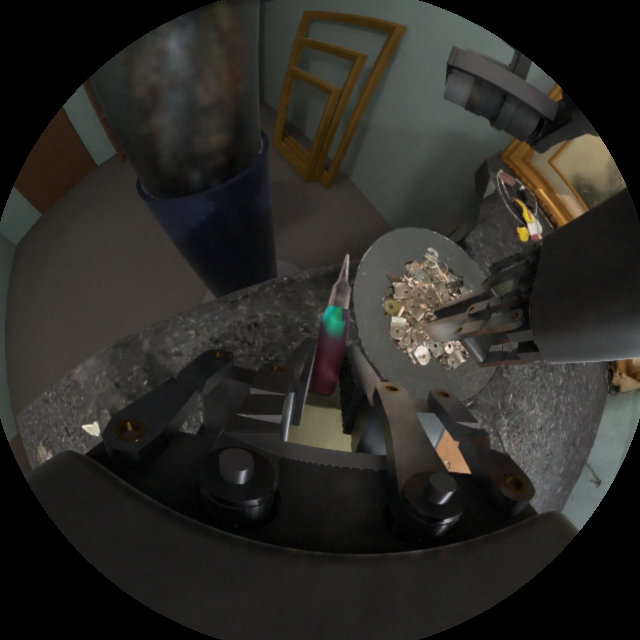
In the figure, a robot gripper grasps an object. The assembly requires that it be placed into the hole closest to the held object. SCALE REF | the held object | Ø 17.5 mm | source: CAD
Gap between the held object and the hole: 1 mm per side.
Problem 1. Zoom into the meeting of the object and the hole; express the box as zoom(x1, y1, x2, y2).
zoom(260, 290, 420, 450)
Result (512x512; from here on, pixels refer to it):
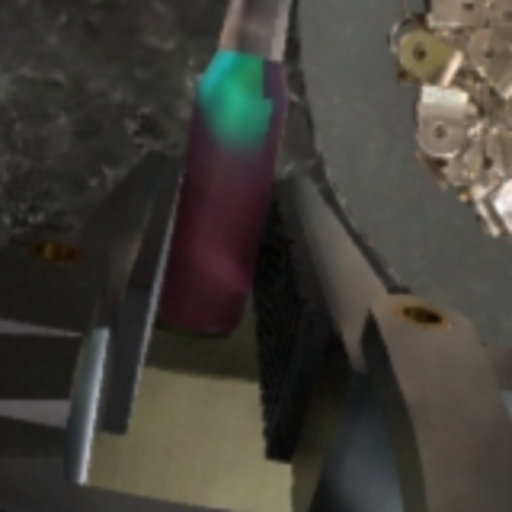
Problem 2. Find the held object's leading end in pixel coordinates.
(199, 317)
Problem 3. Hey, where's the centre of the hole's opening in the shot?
(186, 325)
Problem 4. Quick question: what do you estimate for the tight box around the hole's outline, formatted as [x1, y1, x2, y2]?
[139, 311, 232, 339]
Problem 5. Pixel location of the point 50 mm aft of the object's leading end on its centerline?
(248, 62)
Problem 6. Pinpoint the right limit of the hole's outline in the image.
(232, 333)
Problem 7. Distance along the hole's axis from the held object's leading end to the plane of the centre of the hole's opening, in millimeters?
4.7 mm
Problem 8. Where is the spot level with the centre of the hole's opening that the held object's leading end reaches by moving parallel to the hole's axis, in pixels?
(194, 340)
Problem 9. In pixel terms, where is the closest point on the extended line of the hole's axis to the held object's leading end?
(190, 303)
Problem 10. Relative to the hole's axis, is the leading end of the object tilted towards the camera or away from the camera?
Away
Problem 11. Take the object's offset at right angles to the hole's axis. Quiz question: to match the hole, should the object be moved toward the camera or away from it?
Away from it
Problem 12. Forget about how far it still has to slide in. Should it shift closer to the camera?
No
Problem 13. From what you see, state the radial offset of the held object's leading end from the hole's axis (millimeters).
11.3 mm
